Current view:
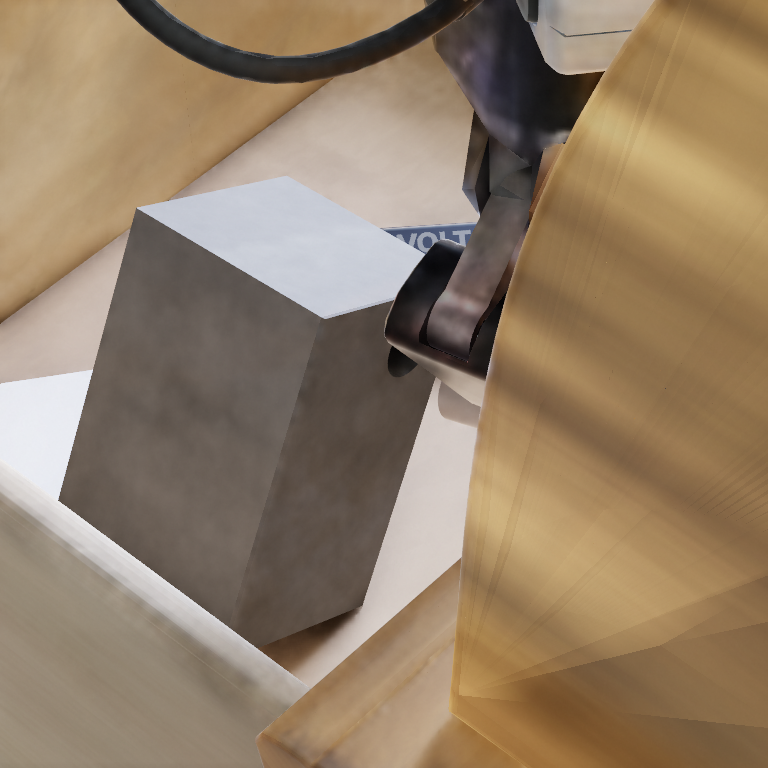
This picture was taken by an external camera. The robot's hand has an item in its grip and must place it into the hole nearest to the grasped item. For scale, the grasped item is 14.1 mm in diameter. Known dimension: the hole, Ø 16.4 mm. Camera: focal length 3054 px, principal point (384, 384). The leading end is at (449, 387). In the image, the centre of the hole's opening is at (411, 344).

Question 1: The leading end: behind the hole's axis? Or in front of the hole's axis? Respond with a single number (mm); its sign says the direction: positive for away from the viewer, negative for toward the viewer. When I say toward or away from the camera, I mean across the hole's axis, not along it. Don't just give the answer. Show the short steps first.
Leading end at (449, 387), hole at (411, 344)
Gap along the axis ≈ 11.2 mm
Pushed straight in, it lands at (411, 364)
Its miss has a component of 9.9 px away from the viewer
Scale that way ≈ 2.04 px/mm
Offset = 9.9 / 2.04 = 4.9 mm
Final answer: 4.9
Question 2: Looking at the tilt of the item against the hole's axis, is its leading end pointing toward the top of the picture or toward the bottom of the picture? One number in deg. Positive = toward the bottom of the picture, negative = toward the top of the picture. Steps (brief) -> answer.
Leading end at (449, 387)
10 mm back along its center line: (487, 398)
If it were straight, that would be at (484, 407)
The difference has a component of 9.0 px toward the top of the picture
At about 4.49 px/mm, that's 9.0 / 4.49 = 2.0 mm
Its back end leans asin(2.0 / 10) = 12° that way, so its leading end points toward the bottom of the picture
Final answer: 12
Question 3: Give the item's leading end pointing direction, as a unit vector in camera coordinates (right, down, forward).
[-0.83, -0.26, 0.50]
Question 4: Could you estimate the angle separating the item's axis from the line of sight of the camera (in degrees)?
61 degrees
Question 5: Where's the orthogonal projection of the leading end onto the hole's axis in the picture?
(449, 367)
